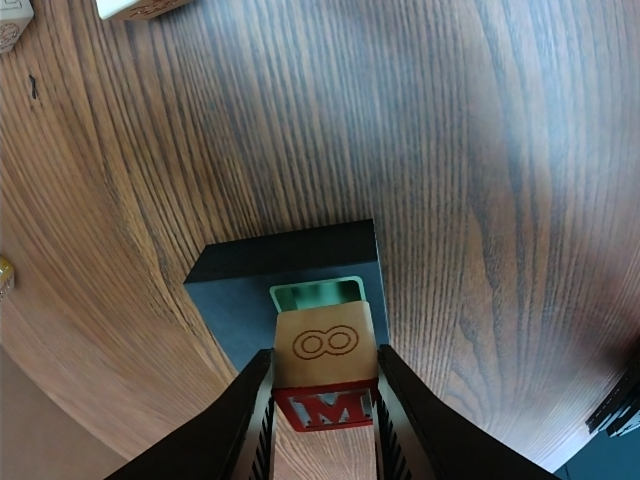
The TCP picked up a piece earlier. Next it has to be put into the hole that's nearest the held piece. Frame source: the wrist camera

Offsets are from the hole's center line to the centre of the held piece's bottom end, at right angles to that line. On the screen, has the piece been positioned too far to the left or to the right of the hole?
It has been positioned too far to the right.
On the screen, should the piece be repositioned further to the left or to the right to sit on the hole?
It should be repositioned further to the left.
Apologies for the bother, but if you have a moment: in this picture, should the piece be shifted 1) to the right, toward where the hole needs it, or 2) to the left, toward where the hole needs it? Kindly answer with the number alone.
2
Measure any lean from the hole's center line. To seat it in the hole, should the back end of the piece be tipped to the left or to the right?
left
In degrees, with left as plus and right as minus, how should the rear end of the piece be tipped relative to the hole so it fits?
+5°
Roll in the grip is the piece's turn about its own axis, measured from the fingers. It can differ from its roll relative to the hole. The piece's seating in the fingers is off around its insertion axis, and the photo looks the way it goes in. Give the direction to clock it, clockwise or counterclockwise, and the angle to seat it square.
clockwise, 11°
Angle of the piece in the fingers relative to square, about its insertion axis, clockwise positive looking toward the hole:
-11°
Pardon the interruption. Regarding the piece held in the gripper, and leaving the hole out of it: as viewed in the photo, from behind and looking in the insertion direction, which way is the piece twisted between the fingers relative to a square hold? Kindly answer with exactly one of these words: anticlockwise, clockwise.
anticlockwise
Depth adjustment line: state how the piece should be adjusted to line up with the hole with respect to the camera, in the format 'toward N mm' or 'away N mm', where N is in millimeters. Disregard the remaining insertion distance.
away 5.8 mm
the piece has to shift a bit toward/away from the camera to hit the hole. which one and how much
away, 5.8 mm
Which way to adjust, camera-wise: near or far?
Far.
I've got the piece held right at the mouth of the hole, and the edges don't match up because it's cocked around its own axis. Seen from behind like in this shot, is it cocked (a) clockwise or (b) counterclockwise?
a
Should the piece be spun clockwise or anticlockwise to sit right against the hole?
anticlockwise
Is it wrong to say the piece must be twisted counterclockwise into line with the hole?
No
